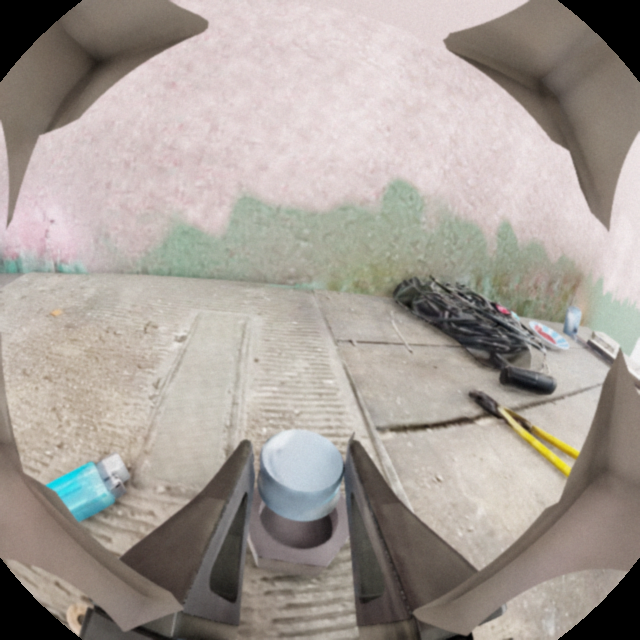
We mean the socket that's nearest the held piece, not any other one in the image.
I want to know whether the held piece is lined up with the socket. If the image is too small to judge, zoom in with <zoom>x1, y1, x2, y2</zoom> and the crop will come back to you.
<zoom>200, 450, 360, 610</zoom>
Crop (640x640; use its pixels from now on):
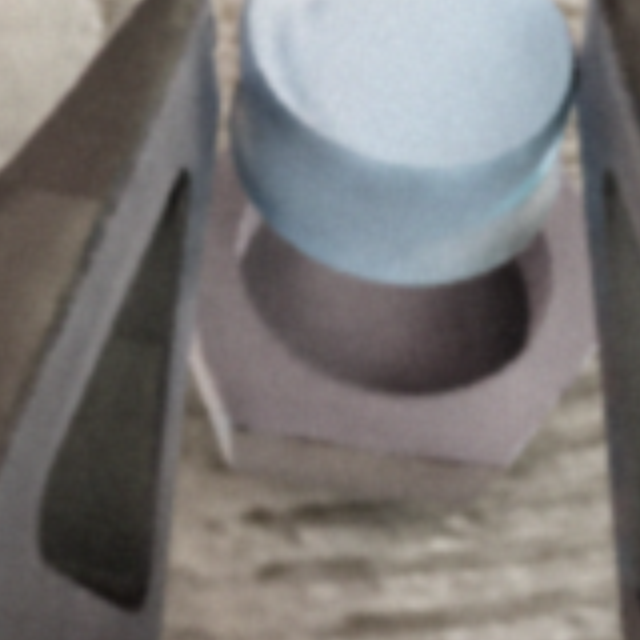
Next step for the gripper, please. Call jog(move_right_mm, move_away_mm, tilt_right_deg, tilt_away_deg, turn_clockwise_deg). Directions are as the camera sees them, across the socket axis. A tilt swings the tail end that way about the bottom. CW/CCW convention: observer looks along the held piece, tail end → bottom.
jog(3.5, -4.2, -1, -1, 0)
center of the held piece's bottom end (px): (394, 143)
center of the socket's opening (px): (396, 258)
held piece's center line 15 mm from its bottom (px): (416, 65)
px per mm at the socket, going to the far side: 7.5
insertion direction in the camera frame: [-0.17, 0.89, 0.42]
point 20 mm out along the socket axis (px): (420, 183)
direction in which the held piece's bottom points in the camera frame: [-0.19, 0.90, 0.40]
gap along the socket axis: 19 mm
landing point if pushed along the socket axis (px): (375, 220)
